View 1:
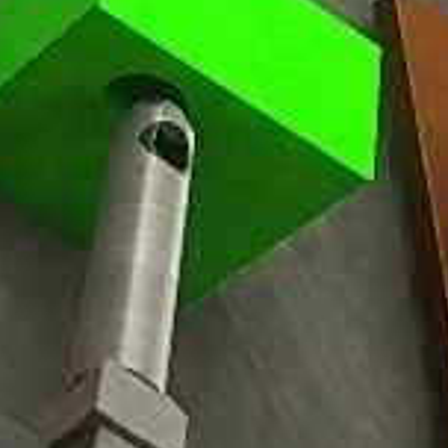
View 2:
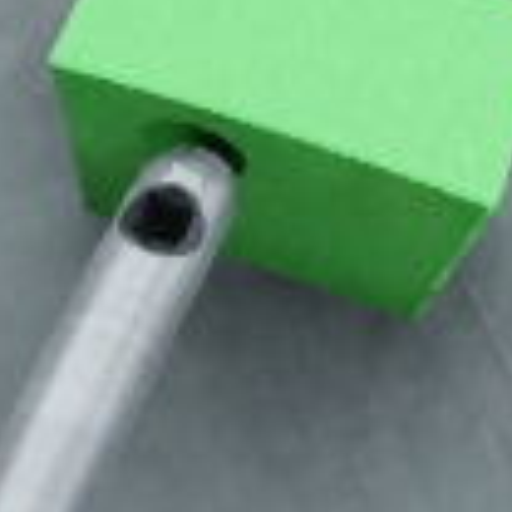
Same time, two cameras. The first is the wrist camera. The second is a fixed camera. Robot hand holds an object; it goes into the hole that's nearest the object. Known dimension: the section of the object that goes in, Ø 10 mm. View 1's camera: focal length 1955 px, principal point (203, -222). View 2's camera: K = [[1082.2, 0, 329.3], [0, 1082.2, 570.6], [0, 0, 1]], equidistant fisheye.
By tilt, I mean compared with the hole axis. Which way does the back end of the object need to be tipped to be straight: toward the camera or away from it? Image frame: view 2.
The back end needs to be tipped away from the camera.
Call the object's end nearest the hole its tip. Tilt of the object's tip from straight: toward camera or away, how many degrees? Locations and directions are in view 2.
Away, 8°
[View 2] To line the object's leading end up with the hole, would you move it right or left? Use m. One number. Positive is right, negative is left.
-0.0014
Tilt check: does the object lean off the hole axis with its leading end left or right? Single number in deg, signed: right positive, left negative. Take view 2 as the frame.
5
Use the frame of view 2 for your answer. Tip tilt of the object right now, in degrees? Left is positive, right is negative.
-5°
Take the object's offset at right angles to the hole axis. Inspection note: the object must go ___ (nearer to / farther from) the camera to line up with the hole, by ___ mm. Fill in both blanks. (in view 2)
Farther from, 1.1 mm
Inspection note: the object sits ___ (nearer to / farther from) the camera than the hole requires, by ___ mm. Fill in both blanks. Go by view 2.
Nearer to, 1.1 mm
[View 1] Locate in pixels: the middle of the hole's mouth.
(143, 105)
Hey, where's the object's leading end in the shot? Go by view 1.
(155, 119)
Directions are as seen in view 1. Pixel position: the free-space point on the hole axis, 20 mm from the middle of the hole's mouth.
(119, 234)
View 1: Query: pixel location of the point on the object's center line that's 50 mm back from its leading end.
(109, 434)
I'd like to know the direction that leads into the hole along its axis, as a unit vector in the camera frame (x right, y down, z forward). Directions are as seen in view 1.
[0.11, -0.61, 0.79]
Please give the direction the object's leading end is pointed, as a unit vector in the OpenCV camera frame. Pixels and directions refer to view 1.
[0.07, -0.48, 0.88]
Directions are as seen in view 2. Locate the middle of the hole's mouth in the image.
(193, 149)
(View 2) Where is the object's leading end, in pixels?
(202, 166)
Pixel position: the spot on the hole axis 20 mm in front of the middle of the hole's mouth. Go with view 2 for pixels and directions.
(120, 331)
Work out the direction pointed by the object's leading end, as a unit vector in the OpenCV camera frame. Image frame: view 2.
[0.35, -0.90, 0.24]
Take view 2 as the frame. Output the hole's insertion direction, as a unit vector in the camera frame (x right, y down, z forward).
[0.31, -0.95, 0.09]
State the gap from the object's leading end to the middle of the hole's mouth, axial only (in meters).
0.0018 m
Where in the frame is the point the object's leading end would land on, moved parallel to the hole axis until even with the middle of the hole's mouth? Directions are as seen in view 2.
(208, 150)
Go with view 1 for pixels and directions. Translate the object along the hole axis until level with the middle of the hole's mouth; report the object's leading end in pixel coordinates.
(157, 108)
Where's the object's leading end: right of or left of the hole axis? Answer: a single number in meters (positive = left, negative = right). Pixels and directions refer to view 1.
-0.0018
